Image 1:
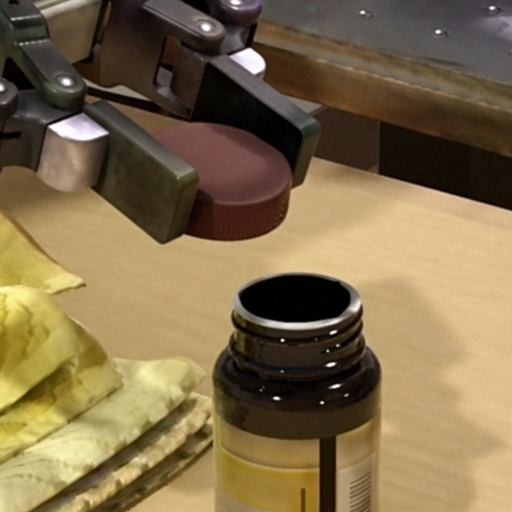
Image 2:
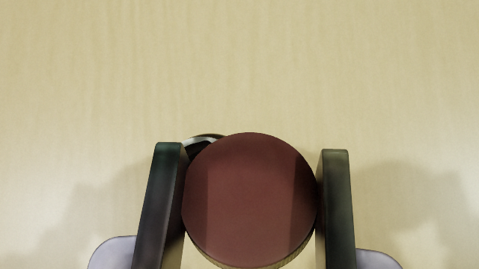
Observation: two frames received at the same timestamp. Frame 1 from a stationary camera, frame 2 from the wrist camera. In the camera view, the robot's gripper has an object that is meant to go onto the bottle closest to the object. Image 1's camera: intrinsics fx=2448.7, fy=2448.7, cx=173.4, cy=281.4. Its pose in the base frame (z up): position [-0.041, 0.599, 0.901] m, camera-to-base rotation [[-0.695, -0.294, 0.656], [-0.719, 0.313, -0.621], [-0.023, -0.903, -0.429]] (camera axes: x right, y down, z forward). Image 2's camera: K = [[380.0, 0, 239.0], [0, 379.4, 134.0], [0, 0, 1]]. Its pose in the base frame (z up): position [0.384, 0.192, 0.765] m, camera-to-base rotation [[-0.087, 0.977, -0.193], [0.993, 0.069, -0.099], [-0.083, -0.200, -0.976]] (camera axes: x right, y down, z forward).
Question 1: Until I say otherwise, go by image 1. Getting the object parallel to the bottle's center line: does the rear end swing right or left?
left

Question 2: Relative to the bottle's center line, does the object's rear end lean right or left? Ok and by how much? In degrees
right, 10.0°

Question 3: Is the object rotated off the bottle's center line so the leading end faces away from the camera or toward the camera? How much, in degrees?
away, 9.1°

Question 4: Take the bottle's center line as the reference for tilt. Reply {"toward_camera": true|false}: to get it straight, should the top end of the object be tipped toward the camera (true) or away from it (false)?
{"toward_camera": false}

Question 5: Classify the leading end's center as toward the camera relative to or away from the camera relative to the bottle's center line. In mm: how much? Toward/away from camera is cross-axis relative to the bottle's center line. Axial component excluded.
toward, 10.0 mm

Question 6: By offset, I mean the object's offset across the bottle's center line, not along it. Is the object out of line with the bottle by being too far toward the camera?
Yes

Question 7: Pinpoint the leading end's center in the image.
(210, 196)

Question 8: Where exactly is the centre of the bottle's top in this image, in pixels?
(296, 298)

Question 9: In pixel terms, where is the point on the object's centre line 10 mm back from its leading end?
(216, 164)

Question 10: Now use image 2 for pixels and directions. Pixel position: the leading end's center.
(249, 204)

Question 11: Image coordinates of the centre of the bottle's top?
(200, 177)

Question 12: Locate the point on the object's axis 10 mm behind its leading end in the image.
(248, 195)

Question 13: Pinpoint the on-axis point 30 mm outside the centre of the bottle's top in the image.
(183, 170)

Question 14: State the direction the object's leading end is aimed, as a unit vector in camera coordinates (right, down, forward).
[0.07, 0.42, 0.90]

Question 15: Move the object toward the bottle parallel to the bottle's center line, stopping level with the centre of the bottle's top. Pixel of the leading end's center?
(254, 205)

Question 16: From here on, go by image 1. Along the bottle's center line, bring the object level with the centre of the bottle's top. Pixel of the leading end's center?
(212, 315)
